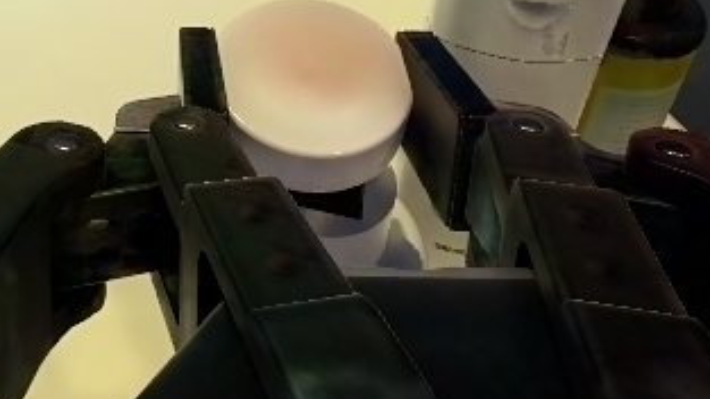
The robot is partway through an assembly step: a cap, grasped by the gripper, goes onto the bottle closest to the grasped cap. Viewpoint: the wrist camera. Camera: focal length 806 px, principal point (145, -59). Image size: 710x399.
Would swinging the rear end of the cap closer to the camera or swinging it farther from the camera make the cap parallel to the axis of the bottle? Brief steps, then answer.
If it were straight, the cap would be seen about 47° from end-on
It's seen about 37° from end-on
Its rear end leans 47 - 37 = 10° closer to the camera, so its leading end points farther from the camera
Answer: Farther

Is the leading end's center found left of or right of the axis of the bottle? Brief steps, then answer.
Leading end at (303, 106), bottle at (317, 173)
Gap along the axis ≈ 24.4 mm
Pushed straight on, it lands at (293, 188)
Its miss has a component of 21.5 px left
Scale that way ≈ 4.6 px/mm
Offset = 21.5 / 4.6 = 4.7 mm
Answer: Left

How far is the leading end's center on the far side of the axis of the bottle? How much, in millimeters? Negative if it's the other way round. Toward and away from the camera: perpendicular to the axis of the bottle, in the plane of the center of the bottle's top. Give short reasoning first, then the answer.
Leading end at (303, 106), bottle at (317, 173)
Gap along the axis ≈ 24.4 mm
Pushed straight on, it lands at (293, 188)
Its miss has a component of 19.2 px closer to the camera
Scale that way ≈ 3.4 px/mm
Offset = 19.2 / 3.4 = 5.6 mm
Answer: -5.6

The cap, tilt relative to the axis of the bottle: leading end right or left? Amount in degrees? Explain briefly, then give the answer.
Leading end at (303, 106)
10 mm back along its center line: (309, 76)
If it were straight, that would be at (308, 69)
The difference has a component of 2.0 px right
At about 5.17 px/mm, that's 2.0 / 5.17 = 0.4 mm
Its rear end leans asin(0.4 / 10) = 2° that way, so its leading end points left
Answer: Left, 2°

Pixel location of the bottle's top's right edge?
(397, 188)

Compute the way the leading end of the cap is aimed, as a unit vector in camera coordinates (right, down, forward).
[0.02, 0.74, 0.67]

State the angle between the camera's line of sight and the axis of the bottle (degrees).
43°
